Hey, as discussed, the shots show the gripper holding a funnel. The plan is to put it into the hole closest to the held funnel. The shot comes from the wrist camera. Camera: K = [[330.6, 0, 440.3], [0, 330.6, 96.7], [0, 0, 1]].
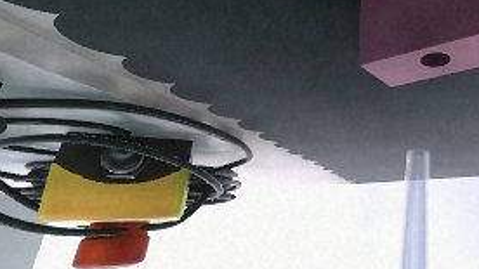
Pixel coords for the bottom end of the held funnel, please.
(418,152)
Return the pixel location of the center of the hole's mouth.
(435,60)
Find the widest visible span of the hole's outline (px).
30
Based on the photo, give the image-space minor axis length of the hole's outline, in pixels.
14
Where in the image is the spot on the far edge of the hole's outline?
(435,67)
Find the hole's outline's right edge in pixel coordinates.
(450,59)
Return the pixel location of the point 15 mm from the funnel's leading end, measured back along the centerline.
(416,207)
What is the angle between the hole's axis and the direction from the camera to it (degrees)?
62
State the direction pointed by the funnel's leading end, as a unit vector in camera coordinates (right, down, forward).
[0.00, -0.85, 0.53]
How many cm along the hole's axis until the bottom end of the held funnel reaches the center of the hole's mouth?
3.32 cm
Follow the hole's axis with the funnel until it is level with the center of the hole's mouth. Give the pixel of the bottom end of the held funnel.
(414,48)
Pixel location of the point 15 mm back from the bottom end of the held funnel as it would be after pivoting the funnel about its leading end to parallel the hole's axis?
(420,208)
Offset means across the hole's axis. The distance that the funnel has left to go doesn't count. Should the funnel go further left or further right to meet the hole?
right
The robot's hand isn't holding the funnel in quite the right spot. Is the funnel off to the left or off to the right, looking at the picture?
It's off to the left.
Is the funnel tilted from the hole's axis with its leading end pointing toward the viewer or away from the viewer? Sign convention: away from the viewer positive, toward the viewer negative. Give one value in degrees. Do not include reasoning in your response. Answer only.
10
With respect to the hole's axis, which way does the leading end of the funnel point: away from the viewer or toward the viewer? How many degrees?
10° away
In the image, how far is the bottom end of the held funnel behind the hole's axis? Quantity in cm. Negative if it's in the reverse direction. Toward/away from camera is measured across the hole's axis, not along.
-0.82
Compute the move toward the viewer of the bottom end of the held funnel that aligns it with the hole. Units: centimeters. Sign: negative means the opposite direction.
-0.82
